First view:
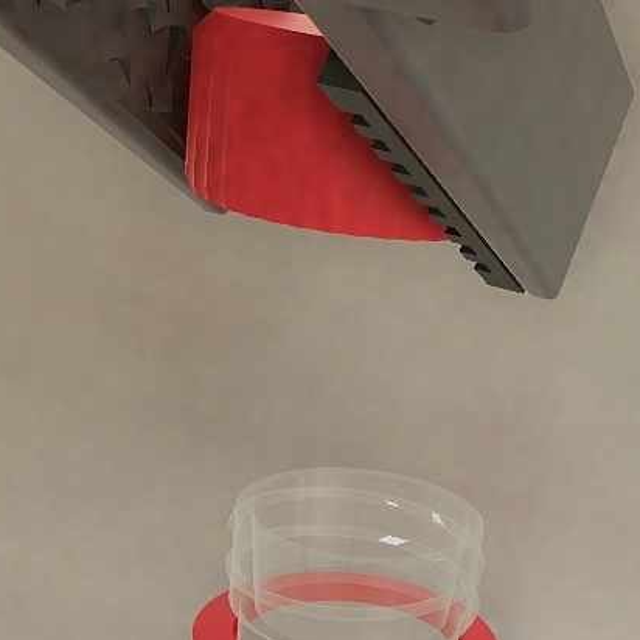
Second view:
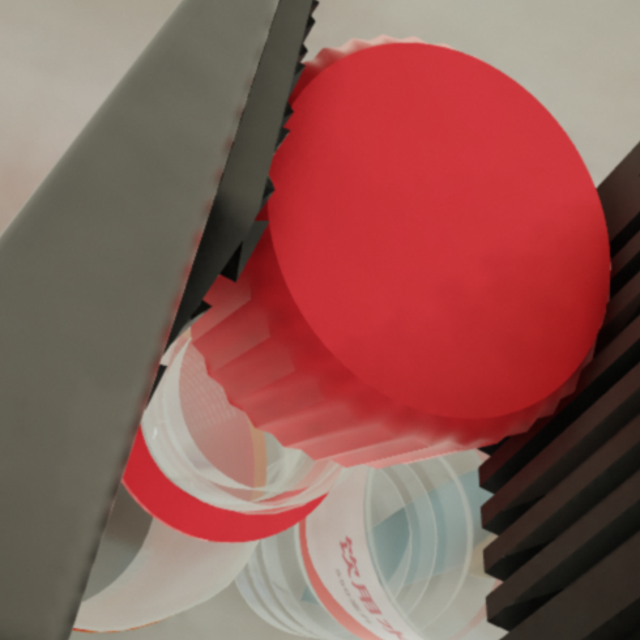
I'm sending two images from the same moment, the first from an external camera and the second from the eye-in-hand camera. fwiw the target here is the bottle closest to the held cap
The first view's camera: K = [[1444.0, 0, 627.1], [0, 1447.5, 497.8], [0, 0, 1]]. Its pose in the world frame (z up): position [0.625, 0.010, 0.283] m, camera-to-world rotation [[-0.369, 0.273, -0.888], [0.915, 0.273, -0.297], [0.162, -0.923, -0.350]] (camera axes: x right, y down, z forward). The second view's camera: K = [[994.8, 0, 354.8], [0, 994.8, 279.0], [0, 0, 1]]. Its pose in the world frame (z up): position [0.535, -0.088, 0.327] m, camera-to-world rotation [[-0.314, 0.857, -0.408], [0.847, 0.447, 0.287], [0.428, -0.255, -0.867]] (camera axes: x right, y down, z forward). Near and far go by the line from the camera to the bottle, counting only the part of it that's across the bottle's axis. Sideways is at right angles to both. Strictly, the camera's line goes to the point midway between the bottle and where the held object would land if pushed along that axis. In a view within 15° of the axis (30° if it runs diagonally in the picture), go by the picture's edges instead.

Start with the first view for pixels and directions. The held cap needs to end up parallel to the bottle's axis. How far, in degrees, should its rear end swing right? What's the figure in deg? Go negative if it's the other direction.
0
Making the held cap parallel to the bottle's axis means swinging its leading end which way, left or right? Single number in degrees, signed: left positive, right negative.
0
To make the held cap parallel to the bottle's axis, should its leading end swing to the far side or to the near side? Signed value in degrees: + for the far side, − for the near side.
1
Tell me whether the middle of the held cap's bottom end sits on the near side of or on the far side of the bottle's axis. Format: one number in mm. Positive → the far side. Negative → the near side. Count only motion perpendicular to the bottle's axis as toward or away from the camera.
4.3
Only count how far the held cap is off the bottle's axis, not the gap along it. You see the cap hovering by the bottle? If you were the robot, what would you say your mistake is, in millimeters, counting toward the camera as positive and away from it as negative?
-4.3 mm
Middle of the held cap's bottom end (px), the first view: [346, 205]
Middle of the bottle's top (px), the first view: [362, 512]
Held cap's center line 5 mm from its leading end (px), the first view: [351, 153]
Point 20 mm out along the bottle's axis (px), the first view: [382, 324]
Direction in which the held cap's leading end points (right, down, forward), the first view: [-0.16, 0.93, 0.34]
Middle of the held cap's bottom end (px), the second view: [351, 284]
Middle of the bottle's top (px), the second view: [277, 389]
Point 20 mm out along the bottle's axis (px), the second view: [354, 354]
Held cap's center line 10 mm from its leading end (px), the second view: [408, 249]
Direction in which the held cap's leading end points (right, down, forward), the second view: [-0.43, 0.27, 0.86]
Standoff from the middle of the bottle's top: 30.3 mm
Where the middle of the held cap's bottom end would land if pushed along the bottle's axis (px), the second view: [233, 354]
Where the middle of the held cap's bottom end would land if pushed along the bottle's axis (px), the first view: [319, 492]
